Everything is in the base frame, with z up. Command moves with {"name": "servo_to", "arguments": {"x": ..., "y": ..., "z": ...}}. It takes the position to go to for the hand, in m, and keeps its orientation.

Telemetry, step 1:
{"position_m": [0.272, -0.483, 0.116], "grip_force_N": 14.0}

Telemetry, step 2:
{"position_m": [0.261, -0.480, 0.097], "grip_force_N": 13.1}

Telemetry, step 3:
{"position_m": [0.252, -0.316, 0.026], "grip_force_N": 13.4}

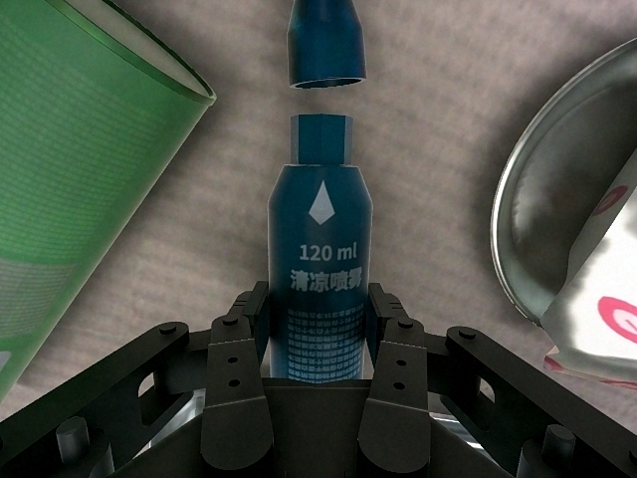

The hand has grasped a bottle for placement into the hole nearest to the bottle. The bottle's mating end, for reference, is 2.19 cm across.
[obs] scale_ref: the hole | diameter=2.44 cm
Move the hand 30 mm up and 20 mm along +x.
{"name": "servo_to", "arguments": {"x": 0.272, "y": -0.316, "z": 0.056}}
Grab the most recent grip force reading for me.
13.4 N
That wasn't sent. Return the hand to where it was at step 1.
{"name": "servo_to", "arguments": {"x": 0.272, "y": -0.483, "z": 0.116}}
